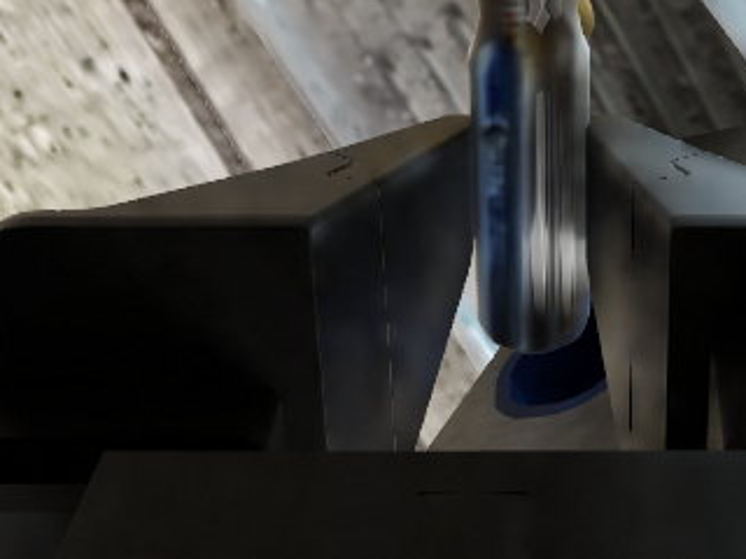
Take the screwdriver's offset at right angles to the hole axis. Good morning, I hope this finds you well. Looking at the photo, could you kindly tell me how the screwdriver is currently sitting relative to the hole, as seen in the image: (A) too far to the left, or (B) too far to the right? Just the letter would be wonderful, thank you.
A

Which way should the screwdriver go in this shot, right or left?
It should go right.

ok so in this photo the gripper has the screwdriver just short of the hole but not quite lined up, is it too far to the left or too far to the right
too far to the left

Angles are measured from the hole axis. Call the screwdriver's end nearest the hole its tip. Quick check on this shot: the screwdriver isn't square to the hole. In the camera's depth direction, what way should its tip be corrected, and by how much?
Toward the camera, 11°

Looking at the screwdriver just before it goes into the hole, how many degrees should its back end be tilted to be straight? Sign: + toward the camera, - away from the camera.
-11°

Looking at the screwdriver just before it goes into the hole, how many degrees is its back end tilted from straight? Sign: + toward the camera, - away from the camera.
+11°

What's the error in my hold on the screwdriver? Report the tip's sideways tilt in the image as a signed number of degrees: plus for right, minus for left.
-25°

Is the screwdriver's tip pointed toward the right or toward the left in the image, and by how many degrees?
Toward the left, 25°

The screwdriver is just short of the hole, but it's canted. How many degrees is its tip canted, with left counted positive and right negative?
+25°
